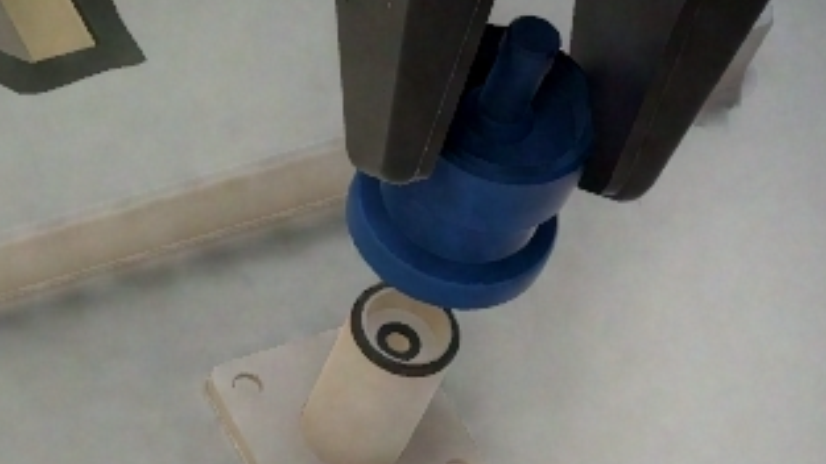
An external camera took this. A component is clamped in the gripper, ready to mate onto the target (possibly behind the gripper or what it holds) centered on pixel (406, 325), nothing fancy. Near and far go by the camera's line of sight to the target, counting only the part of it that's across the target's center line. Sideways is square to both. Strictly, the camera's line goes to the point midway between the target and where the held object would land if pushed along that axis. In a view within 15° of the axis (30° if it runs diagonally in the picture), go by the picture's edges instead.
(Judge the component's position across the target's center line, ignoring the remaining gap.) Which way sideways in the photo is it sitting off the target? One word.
left
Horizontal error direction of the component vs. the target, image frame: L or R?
L
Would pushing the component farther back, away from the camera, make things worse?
No
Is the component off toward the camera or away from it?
toward
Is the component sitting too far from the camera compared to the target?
No
